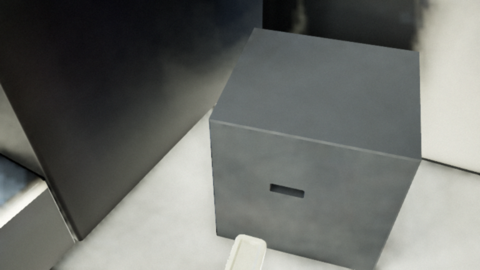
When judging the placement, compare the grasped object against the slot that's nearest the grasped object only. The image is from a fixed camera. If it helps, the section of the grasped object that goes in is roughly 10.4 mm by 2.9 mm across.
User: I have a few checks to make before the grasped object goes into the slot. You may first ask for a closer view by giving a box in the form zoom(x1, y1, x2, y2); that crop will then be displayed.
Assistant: zoom(220, 150, 340, 270)
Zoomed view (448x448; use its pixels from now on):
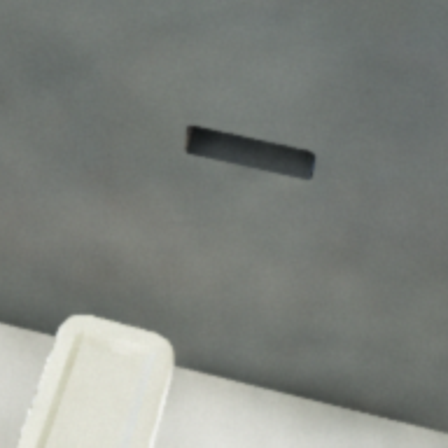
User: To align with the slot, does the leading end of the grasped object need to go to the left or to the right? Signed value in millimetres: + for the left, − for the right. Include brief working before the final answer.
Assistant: Leading end at (121, 334), slot at (249, 152)
Gap along the axis ≈ 19.7 mm
Pushed straight in, it lands at (177, 149)
Its miss has a component of 70.3 px to the left
Scale that way ≈ 11.34 px/mm
Offset = 70.3 / 11.34 = 6.2 mm
Final answer: -6.2
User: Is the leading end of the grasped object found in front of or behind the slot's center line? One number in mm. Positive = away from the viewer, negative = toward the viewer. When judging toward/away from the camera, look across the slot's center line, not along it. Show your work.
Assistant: Leading end at (121, 334), slot at (249, 152)
Gap along the axis ≈ 19.7 mm
Pushed straight in, it lands at (177, 149)
Its miss has a component of 17.6 px away from the viewer
Scale that way ≈ 7.01 px/mm
Offset = 17.6 / 7.01 = 2.5 mm
Final answer: +2.5
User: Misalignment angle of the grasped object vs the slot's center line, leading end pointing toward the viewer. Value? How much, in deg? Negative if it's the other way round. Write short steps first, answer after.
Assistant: If it were straight, the grasped object would be seen about 59° from end-on
It's seen about 58° from end-on
Its tail end leans 59 - 58 = 1° toward the viewer, so its leading end points away from the viewer
Final answer: -1
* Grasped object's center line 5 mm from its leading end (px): (104, 386)
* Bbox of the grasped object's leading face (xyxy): [65, 308, 179, 359]
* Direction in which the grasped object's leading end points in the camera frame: [0.29, -0.65, 0.70]
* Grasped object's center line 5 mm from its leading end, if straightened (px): (105, 387)
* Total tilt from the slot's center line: 2°
